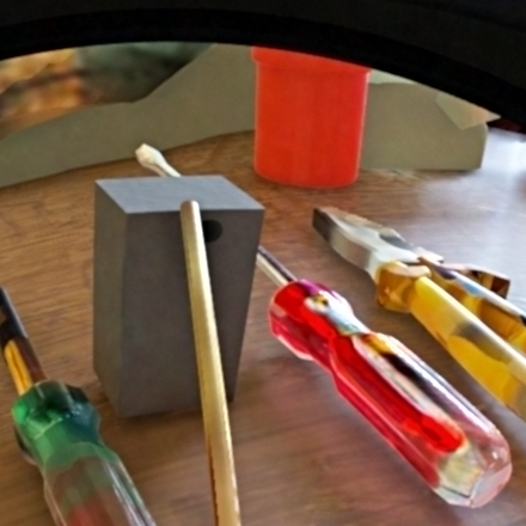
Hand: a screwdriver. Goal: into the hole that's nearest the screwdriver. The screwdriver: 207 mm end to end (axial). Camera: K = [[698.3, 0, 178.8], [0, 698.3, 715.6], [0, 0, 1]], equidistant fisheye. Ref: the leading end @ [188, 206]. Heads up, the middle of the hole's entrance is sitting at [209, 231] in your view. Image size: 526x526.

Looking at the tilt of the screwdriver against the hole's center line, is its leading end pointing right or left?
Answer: right
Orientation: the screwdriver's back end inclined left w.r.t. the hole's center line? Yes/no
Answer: yes
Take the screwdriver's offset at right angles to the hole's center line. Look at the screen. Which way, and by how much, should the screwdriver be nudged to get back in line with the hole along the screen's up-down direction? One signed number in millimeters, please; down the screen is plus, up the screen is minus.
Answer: +9.4 mm
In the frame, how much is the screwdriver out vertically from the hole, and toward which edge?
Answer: 9.4 mm, toward the top edge
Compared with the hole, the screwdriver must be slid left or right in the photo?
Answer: Right
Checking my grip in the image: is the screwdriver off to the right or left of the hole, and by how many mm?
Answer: Left, 6.9 mm
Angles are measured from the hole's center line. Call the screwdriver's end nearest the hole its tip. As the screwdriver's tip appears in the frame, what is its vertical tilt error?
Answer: Tip tilted up
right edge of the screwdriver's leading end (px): [198, 207]
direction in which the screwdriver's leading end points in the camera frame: [-0.01, -0.96, 0.26]
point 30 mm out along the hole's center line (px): [256, 276]
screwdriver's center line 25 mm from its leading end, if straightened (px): [228, 241]
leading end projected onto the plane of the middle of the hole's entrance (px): [184, 202]
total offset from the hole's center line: 11.7 mm
